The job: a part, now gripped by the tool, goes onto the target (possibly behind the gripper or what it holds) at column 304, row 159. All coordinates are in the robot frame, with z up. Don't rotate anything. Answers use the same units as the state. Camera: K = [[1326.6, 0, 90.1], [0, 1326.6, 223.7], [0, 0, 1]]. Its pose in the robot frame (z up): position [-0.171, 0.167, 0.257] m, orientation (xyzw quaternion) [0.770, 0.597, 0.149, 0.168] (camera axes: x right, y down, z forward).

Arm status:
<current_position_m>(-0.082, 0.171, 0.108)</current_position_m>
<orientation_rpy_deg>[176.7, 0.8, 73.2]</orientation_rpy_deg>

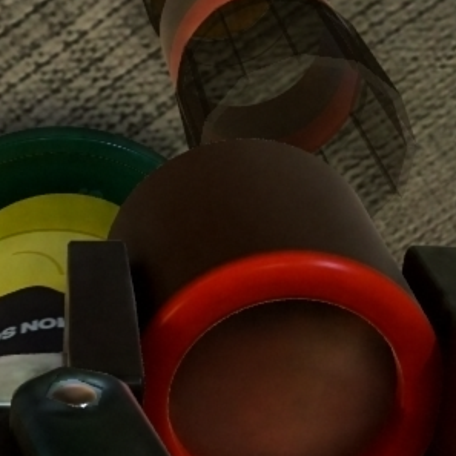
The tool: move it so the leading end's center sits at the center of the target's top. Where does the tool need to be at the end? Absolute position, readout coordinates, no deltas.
(-0.088, 0.184, 0.092)
